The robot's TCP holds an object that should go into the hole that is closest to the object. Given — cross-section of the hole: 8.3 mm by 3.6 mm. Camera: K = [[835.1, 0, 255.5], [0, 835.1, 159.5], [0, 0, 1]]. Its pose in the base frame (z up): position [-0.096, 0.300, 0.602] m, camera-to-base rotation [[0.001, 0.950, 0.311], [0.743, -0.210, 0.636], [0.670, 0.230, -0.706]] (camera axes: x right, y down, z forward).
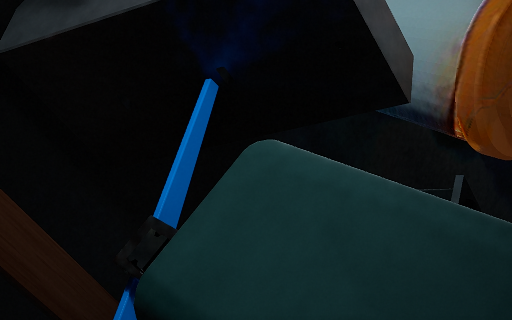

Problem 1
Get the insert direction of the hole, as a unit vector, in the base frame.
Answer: [-0.55, 0.67, -0.50]
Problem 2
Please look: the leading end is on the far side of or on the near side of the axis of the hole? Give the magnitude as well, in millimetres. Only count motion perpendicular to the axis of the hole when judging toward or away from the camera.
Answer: Far side, 3.4 mm
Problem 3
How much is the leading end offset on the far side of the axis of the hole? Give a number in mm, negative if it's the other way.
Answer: 3.4
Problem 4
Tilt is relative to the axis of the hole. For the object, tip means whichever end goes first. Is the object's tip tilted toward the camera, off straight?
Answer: Yes.
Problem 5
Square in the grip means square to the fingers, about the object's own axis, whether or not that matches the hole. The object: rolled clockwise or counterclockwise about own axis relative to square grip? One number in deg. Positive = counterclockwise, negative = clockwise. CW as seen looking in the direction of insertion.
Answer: -2
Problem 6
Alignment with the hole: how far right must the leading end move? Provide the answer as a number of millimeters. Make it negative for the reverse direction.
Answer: 3.8
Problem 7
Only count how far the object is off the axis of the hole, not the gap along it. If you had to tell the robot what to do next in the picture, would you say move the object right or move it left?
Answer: I'd say move it right.
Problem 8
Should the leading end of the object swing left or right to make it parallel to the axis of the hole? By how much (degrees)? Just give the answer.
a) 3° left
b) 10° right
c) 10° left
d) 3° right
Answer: a
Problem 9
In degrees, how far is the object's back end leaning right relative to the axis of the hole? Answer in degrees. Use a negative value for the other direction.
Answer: -3
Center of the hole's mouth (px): [225, 75]
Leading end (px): [212, 81]
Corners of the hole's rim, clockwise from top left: [215, 68], [223, 66], [235, 81], [226, 84]
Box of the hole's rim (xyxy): [215, 66, 235, 84]
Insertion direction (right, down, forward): [0.16, -0.78, 0.61]
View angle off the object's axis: 52°
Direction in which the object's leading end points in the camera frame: [0.23, -0.80, 0.55]
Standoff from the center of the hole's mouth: 1.6 mm
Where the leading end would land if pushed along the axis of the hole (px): [213, 78]
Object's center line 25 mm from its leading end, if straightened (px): [198, 135]
